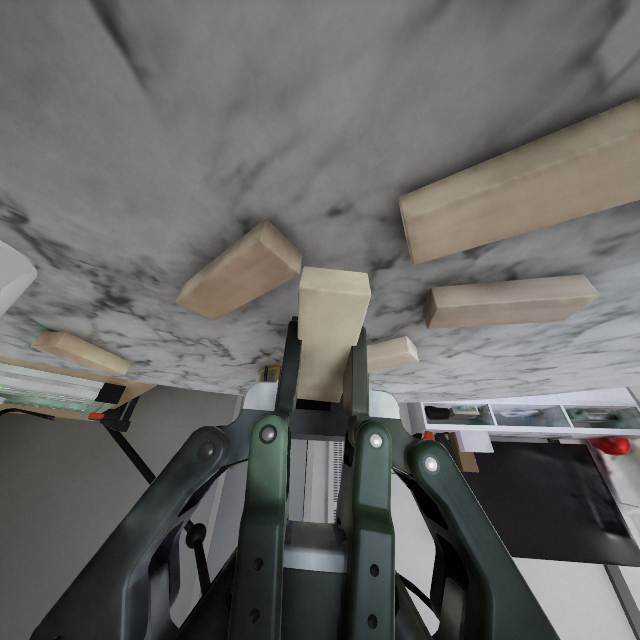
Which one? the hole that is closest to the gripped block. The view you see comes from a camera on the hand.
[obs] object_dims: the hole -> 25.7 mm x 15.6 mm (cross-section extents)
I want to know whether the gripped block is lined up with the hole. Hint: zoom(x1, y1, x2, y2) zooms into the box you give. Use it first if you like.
zoom(190, 200, 400, 410)
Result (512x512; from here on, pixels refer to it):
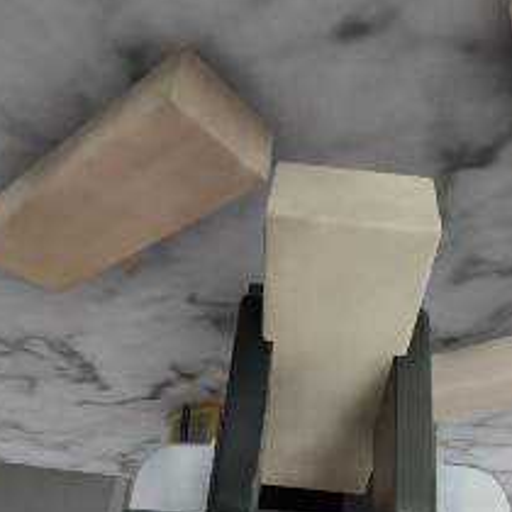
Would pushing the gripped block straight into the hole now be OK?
Not yet. Swing the gripped block's rear end 16 degrees down in the image, pivoting on its leading end. Twist it 2 degrees counterclockwise, as seen from its rear end. Move the gripped block 2 mm left and 2 mm down in the image. Then slide it straight in.
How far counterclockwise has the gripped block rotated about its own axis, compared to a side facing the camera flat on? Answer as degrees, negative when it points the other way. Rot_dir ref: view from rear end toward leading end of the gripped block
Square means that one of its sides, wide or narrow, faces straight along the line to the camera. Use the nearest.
+4
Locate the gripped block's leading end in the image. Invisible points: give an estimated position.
(313, 462)
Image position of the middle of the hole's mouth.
(303, 478)
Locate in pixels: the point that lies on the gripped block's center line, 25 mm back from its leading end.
(323, 399)
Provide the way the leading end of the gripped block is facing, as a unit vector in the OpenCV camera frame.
[-0.08, 0.74, 0.67]
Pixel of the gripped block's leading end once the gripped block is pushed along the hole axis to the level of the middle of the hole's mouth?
(312, 468)
